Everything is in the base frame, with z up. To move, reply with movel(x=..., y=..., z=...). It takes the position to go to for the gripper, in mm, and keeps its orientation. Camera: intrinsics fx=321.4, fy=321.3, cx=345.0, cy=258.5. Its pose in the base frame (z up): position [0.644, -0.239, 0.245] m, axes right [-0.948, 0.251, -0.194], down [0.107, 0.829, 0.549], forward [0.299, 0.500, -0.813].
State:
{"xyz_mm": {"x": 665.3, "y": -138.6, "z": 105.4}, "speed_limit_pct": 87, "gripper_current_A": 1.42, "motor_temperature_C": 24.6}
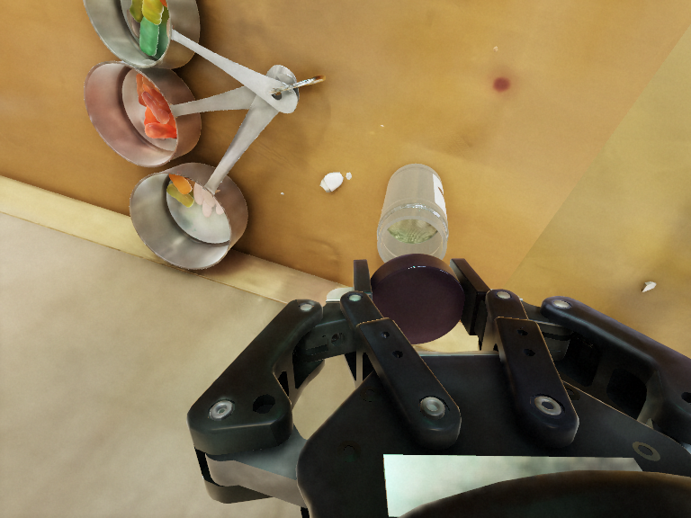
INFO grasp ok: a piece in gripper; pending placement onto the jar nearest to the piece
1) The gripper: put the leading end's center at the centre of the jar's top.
movel(x=665.7, y=-144.2, z=70.6)
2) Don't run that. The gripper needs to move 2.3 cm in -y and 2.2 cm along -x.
movel(x=643.3, y=-161.6, z=105.4)
